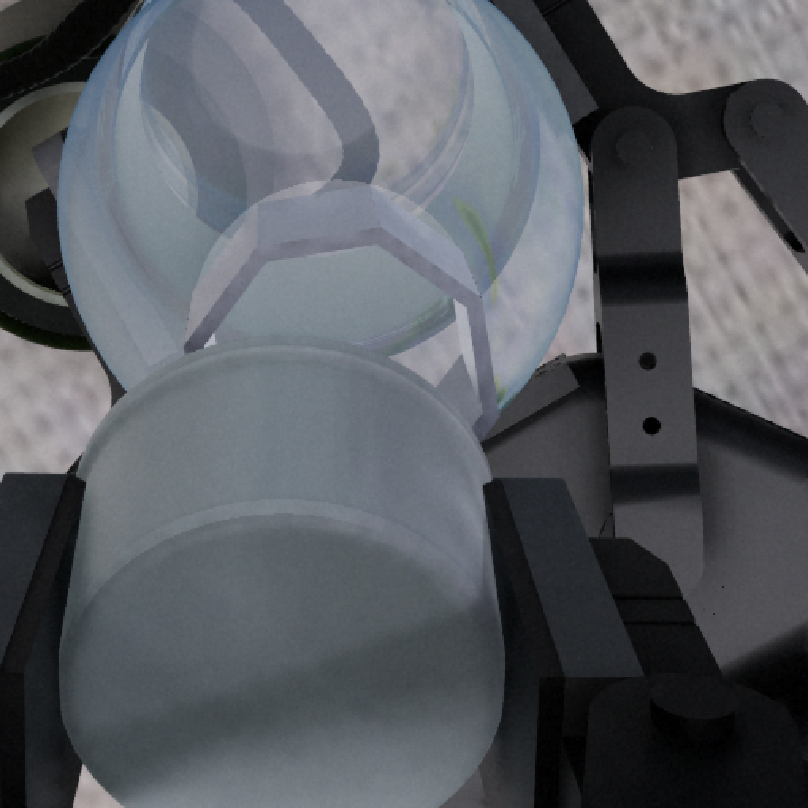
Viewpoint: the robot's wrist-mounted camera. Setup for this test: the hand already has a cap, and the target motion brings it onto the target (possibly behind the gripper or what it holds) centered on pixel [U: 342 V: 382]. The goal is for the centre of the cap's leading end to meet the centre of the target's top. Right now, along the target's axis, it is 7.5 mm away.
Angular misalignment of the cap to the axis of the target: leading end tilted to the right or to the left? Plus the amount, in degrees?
1° right
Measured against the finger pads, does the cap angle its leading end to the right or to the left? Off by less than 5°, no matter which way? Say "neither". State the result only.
neither
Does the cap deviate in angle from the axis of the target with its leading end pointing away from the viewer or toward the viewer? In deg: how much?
14° toward
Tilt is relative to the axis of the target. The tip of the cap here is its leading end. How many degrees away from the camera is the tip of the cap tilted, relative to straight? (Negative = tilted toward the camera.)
-14°
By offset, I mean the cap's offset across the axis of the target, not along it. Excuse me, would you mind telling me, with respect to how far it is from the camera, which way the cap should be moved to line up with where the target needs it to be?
Nearer the camera
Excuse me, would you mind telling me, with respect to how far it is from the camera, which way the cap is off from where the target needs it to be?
Too far from the camera
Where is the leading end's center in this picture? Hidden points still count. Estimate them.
[284, 515]
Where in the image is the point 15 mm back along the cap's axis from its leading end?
[282, 637]
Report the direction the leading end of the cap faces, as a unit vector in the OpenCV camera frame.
[-0.01, -0.43, 0.90]
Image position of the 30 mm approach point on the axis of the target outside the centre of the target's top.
[356, 516]
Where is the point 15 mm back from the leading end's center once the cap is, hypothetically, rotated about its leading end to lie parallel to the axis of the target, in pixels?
[284, 592]
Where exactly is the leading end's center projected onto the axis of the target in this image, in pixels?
[345, 411]
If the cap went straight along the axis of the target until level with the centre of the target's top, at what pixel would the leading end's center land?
[284, 481]
